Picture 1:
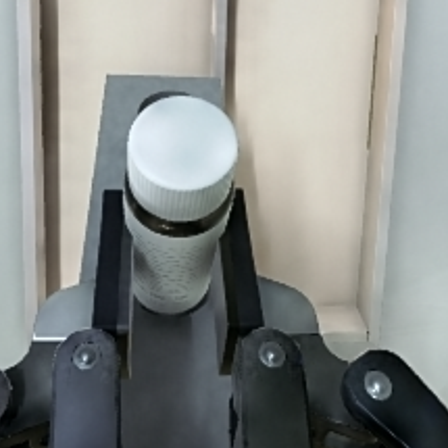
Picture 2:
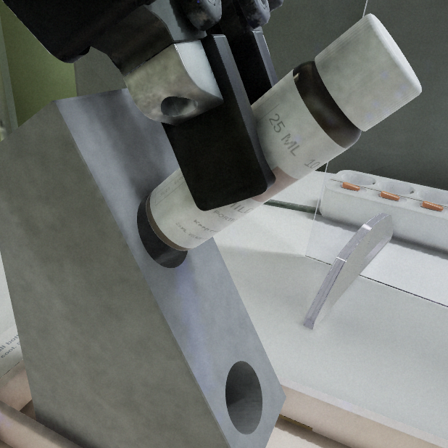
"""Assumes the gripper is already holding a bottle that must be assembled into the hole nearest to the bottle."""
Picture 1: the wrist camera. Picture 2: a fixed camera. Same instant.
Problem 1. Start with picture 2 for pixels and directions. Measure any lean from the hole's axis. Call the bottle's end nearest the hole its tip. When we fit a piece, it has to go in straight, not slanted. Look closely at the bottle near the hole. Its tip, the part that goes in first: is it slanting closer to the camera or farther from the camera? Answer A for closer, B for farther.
B
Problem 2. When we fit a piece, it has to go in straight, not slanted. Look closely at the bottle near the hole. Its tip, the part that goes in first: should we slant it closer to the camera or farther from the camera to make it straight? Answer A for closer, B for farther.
A
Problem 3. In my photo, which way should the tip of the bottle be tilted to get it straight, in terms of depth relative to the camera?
Toward the camera
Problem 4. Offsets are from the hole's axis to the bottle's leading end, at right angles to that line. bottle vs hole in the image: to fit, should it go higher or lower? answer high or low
low
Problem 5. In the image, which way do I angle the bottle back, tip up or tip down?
Tip up
